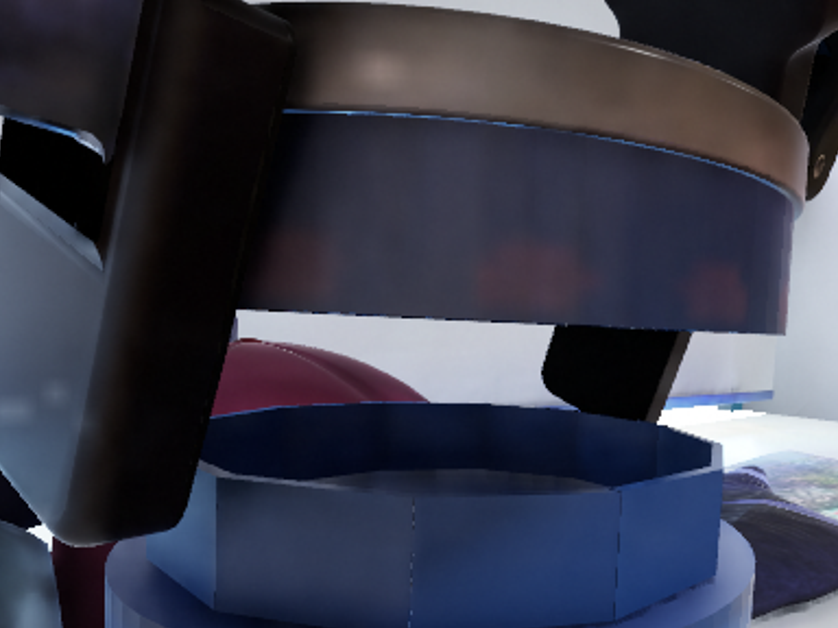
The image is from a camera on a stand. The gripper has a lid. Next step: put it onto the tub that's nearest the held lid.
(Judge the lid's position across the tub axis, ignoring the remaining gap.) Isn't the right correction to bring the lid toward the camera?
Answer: No
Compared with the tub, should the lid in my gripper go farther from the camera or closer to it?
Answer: It should go farther from the camera.
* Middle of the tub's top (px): [465, 430]
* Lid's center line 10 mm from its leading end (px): [471, 236]
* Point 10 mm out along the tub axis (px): [468, 351]
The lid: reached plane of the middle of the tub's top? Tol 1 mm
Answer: No
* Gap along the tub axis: 13.7 mm
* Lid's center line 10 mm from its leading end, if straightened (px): [471, 236]
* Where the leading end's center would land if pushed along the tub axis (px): [464, 434]
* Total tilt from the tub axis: 0.3°
